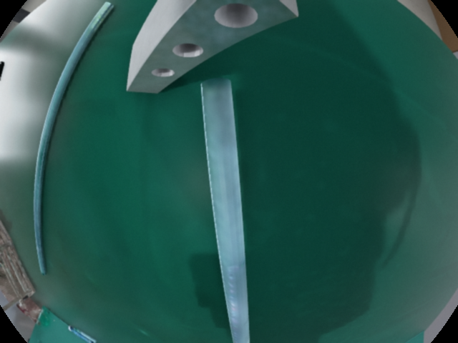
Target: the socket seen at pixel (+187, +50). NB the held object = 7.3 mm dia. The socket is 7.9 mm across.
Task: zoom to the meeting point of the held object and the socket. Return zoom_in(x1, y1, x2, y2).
zoom_in(90, 10, 340, 260)
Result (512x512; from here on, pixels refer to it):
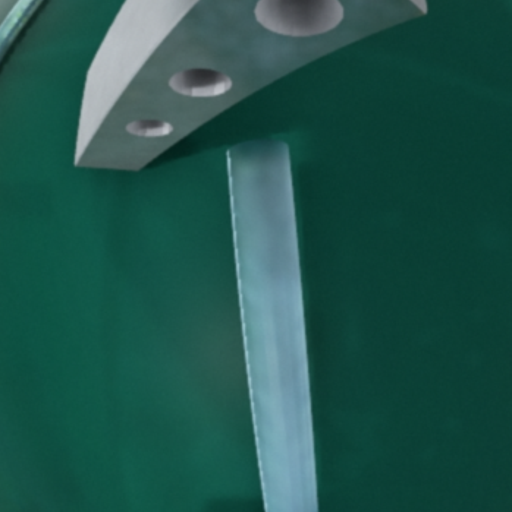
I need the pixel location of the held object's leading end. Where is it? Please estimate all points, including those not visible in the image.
(257, 149)
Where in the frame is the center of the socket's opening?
(200, 83)
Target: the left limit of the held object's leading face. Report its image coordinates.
(226, 151)
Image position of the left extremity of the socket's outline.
(168, 84)
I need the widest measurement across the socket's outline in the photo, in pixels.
63 px
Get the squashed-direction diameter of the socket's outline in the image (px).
28 px
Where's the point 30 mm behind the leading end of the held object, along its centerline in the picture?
(280, 393)
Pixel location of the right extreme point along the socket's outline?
(232, 84)
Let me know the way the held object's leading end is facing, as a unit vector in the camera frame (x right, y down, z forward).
[-0.09, -0.98, -0.15]
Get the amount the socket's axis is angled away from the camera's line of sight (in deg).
62°
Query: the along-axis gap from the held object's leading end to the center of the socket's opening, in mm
9.5 mm
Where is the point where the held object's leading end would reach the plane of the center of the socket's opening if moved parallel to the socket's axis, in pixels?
(260, 82)
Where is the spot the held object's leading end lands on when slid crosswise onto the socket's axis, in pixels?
(195, 150)
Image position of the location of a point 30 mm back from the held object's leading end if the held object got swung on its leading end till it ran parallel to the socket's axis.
(254, 393)
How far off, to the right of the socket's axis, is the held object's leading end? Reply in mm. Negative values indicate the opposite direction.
7.6
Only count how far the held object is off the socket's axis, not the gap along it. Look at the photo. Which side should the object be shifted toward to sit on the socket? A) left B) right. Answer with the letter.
A
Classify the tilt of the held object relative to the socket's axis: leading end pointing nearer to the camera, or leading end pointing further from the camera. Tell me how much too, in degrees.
Further, 1°
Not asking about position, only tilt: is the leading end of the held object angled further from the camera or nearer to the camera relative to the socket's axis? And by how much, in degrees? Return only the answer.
Further, 1°
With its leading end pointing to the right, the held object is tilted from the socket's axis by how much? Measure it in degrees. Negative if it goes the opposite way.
-6
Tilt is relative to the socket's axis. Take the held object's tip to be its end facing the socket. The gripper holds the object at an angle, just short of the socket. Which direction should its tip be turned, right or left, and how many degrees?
Right, 6 degrees
